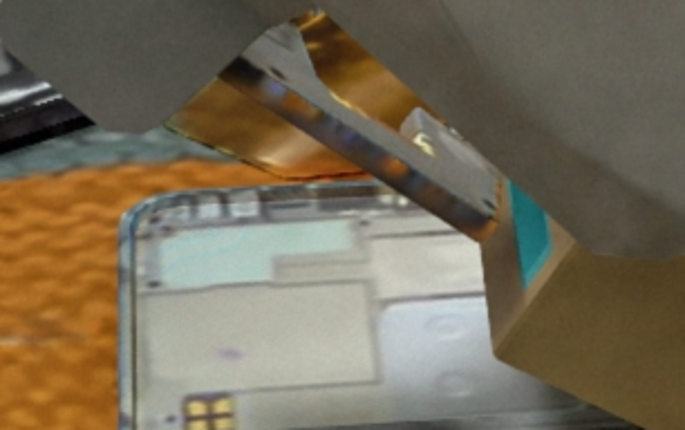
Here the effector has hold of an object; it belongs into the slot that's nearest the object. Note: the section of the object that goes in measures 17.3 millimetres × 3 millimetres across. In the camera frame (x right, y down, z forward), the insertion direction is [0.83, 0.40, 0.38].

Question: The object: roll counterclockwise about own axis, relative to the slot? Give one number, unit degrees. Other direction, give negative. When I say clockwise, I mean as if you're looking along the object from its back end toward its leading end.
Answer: +7

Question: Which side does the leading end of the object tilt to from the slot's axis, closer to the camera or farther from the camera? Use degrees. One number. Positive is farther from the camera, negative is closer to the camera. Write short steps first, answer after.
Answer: Leading end at (499, 210)
20 mm back along its center line: (327, 96)
If it were straight, that would be at (316, 120)
The difference has a component of 2.9 px farther from the camera
At about 3.0 px/mm, that's 2.9 / 3.0 = 1.0 mm
Its back end leans asin(1.0 / 20) = 3° that way, so its leading end points closer to the camera
So: -3

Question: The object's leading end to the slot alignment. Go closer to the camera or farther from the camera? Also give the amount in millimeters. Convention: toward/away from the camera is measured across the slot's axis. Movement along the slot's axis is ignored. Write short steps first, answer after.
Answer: Leading end at (499, 210), slot at (528, 207)
Gap along the axis ≈ 3.4 mm
Pushed straight in, it lands at (530, 224)
Its miss has a component of 9.5 px closer to the camera
Scale that way ≈ 3.6 px/mm
Offset = 9.5 / 3.6 = 2.6 mm
So: farther, 2.6 mm

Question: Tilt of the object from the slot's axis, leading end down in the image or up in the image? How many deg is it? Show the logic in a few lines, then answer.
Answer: Leading end at (499, 210)
20 mm back along its center line: (327, 96)
If it were straight, that would be at (316, 120)
The difference has a component of 26.3 px up in the image
At about 10.79 px/mm, that's 26.3 / 10.79 = 2.4 mm
Its back end leans asin(2.4 / 20) = 7° that way, so its leading end points down in the image
So: down, 7°
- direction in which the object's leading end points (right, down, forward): [0.79, 0.52, 0.33]
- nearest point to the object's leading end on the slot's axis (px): (498, 192)
